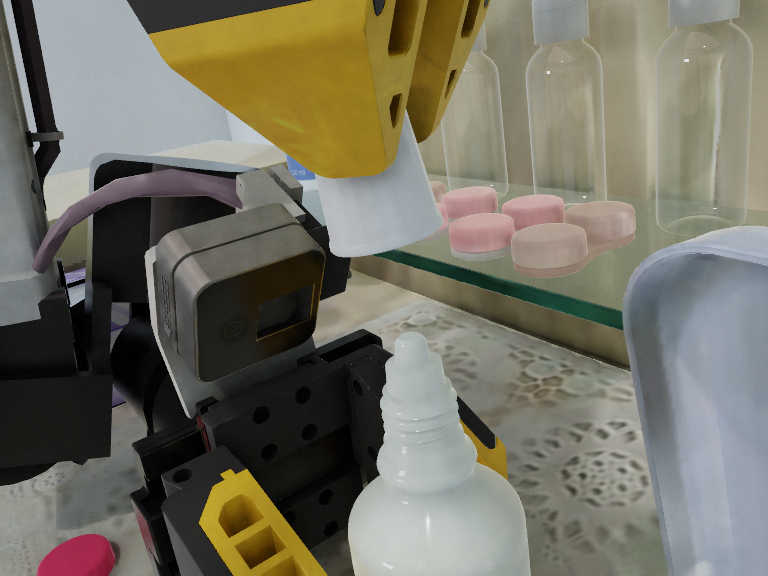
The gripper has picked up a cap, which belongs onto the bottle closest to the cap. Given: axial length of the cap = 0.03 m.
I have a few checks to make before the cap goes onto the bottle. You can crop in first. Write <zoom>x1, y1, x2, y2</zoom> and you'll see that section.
<zoom>260, 110, 540, 390</zoom>
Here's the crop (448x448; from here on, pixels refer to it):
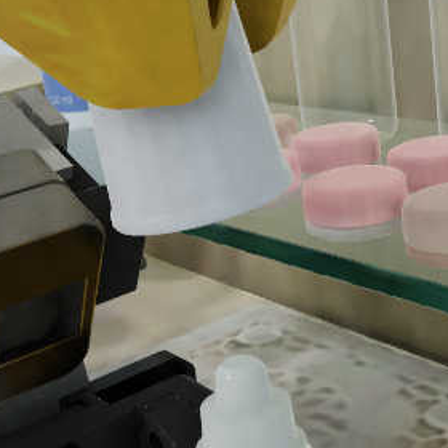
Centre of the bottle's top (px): (239, 361)
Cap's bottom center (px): (203, 203)
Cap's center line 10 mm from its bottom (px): (183, 130)
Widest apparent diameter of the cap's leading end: 187 px
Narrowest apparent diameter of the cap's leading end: 42 px
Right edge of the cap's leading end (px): (294, 178)
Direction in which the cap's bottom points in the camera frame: [0.26, 0.92, 0.30]
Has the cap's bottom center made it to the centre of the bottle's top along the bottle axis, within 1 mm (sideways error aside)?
No
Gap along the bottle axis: 23.3 mm
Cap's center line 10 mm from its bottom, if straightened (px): (191, 129)
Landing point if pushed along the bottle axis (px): (228, 360)
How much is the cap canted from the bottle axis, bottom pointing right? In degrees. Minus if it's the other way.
6
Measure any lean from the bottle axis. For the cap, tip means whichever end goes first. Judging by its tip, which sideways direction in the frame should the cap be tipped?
Left
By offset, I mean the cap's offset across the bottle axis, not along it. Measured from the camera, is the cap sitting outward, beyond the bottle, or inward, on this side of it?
Outward
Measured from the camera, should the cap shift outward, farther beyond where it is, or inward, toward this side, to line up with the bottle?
Inward
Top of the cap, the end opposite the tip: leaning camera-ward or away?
Away
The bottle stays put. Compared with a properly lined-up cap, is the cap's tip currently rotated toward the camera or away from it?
The tip is rotated 3° toward the camera.
